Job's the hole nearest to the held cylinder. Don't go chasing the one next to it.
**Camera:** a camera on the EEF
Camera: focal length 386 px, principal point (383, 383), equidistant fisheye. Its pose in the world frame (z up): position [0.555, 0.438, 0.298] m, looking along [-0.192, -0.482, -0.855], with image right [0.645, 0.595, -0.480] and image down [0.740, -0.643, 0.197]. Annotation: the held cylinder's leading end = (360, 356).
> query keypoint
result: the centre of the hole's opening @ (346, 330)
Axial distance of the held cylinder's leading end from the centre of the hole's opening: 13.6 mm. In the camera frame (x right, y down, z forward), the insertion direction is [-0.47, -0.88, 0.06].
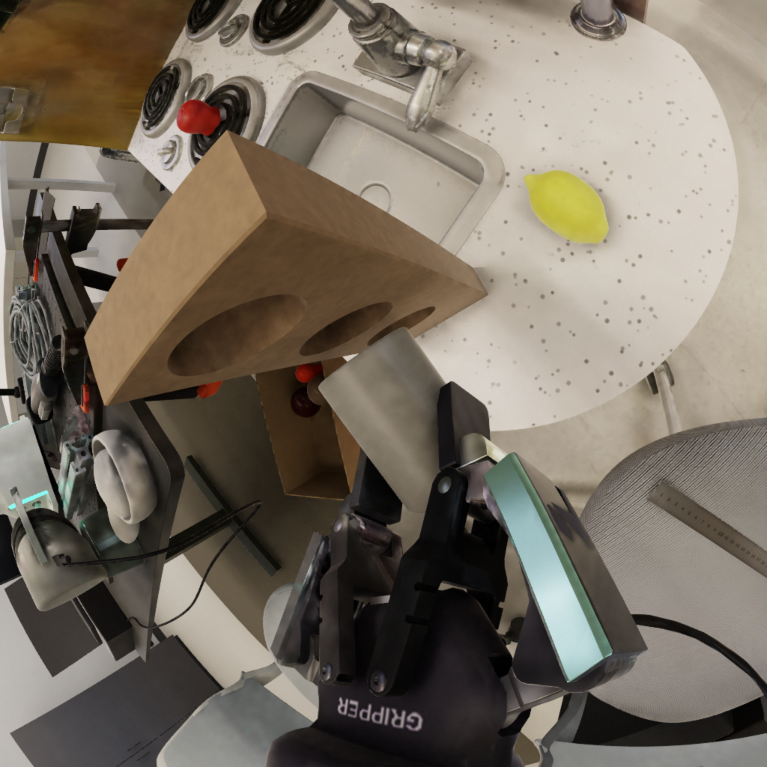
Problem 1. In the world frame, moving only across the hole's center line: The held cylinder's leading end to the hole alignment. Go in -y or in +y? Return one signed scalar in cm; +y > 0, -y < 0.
-0.32
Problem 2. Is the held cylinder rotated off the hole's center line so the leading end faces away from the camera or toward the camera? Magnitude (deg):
Toward, 4 degrees
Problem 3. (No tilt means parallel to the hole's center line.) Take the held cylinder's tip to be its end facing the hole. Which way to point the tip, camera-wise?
Away from the camera.
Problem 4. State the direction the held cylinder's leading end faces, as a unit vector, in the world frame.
[-0.98, 0.18, 0.12]
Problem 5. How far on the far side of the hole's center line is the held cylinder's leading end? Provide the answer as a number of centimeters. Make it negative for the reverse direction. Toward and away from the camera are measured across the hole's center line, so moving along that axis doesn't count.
-0.60
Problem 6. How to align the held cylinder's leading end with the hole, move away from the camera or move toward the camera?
Away
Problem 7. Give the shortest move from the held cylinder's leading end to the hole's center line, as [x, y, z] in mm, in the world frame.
[-0.9, -3.2, -5.0]
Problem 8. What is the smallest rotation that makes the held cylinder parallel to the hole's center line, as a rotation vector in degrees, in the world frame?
[-2, -7, -5]
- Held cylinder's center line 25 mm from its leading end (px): (397, 407)
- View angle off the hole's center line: 77 degrees
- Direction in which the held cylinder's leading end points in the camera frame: [-0.58, -0.81, -0.01]
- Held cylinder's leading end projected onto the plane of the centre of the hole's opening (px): (345, 327)
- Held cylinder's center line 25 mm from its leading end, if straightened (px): (390, 412)
